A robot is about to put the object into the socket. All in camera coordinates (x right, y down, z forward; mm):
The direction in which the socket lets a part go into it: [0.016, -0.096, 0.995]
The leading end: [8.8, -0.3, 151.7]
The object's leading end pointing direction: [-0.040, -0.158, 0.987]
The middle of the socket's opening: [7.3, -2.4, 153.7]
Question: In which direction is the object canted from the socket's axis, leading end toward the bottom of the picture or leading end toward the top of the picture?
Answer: up
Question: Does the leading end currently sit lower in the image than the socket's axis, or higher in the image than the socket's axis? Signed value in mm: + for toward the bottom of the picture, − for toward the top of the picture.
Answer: 1.8
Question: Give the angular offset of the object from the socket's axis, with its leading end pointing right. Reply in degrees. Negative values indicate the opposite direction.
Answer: -3
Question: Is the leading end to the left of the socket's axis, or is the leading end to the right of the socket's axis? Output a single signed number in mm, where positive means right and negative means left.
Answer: 1.6
